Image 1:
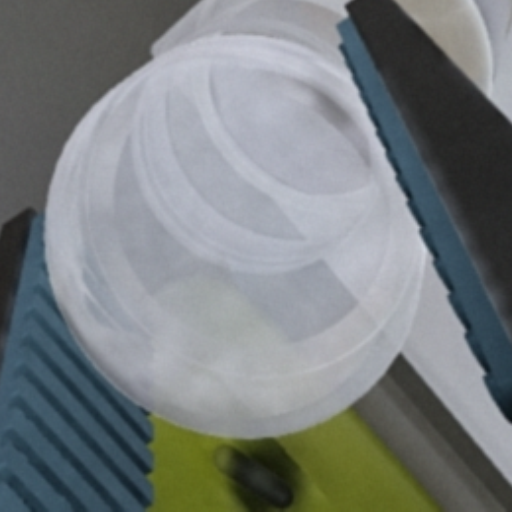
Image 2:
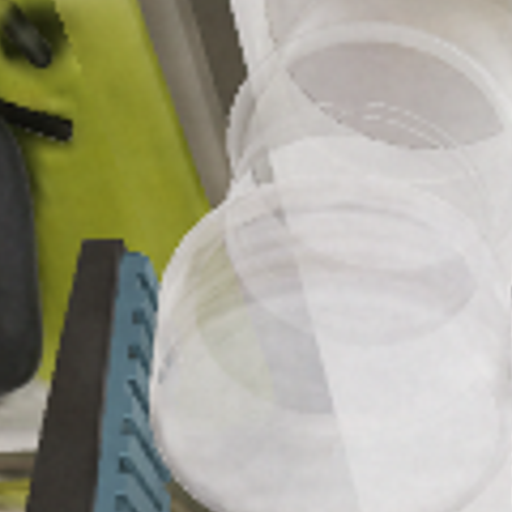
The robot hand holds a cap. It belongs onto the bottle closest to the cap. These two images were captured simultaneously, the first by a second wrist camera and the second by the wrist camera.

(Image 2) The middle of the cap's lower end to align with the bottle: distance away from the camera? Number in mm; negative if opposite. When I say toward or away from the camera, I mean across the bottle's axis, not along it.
-5

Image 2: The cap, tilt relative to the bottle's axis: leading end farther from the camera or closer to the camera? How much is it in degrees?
Farther, 4 degrees

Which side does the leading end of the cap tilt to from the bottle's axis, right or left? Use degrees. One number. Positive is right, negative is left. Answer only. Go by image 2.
-10

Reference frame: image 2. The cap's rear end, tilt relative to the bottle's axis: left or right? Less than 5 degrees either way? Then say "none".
Right
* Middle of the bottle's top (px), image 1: (251, 147)
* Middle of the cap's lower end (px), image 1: (246, 206)
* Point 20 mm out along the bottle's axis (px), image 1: (203, 192)
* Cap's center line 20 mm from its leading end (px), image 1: (221, 247)
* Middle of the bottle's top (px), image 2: (356, 233)
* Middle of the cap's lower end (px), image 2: (336, 315)
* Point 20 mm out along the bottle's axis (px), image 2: (323, 340)
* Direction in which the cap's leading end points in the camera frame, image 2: [0.02, -0.52, 0.85]
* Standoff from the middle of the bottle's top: 10 mm
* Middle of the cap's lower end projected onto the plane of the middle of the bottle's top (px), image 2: (351, 264)
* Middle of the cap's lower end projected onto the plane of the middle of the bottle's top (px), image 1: (267, 182)

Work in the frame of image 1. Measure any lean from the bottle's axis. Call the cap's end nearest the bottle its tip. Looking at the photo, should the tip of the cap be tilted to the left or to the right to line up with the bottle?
To the right.

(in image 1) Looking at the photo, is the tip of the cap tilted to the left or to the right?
To the left.
